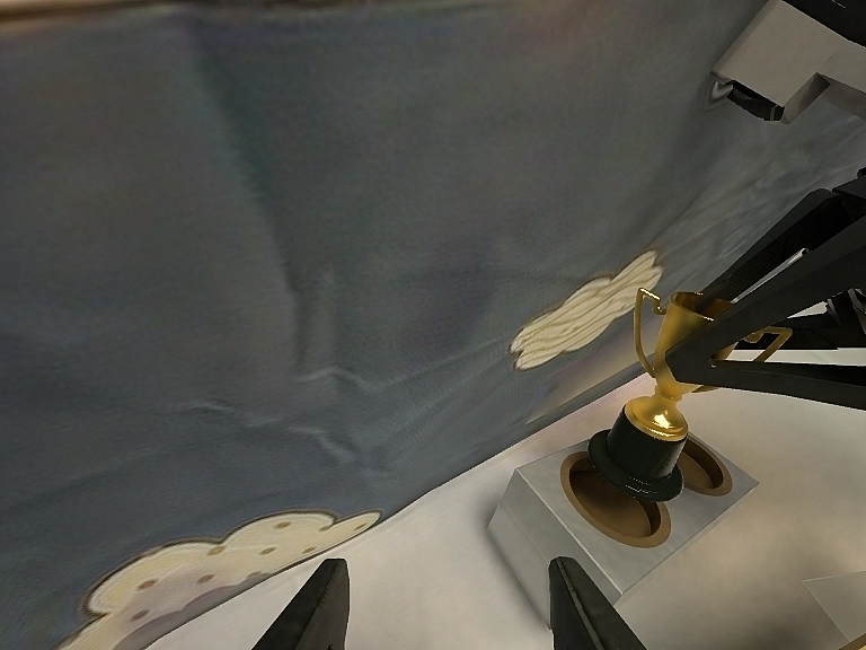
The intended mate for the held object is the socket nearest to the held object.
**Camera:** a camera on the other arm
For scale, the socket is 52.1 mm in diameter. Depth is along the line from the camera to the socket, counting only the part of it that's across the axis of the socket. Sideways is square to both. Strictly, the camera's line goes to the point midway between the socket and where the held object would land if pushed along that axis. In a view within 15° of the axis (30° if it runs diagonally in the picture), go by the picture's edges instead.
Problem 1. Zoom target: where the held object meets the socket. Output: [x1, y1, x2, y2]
[460, 230, 850, 620]
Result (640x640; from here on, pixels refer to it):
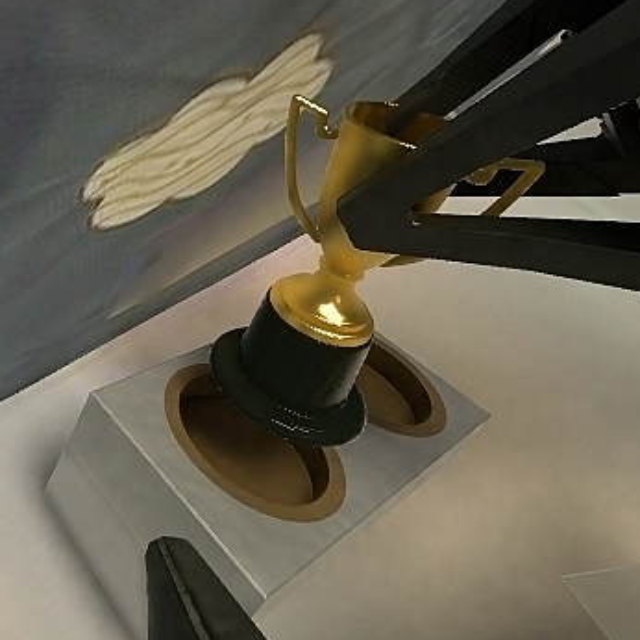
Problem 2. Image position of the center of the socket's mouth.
[251, 433]
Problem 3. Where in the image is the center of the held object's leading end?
[284, 383]
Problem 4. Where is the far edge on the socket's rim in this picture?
[275, 397]
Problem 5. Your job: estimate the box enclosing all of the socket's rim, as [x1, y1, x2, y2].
[179, 374, 329, 505]
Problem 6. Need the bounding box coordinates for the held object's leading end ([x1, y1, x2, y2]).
[208, 330, 365, 447]
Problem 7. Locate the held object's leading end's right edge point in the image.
[363, 430]
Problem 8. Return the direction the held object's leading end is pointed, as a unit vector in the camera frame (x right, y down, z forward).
[-0.10, 0.87, 0.48]
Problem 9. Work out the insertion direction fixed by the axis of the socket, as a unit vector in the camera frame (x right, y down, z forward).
[-0.21, 0.85, 0.48]
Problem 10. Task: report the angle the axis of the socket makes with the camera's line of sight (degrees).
50.7
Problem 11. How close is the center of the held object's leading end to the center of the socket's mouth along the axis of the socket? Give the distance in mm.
26.5 mm
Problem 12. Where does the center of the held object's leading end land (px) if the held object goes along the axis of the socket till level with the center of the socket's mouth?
[249, 434]
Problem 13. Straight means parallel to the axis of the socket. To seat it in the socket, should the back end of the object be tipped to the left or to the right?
right
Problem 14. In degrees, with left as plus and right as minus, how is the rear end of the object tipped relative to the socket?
+4.9°
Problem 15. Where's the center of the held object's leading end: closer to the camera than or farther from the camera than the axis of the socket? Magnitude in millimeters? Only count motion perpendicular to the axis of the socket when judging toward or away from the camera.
1.2 mm closer
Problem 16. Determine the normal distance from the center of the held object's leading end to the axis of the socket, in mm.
1.3
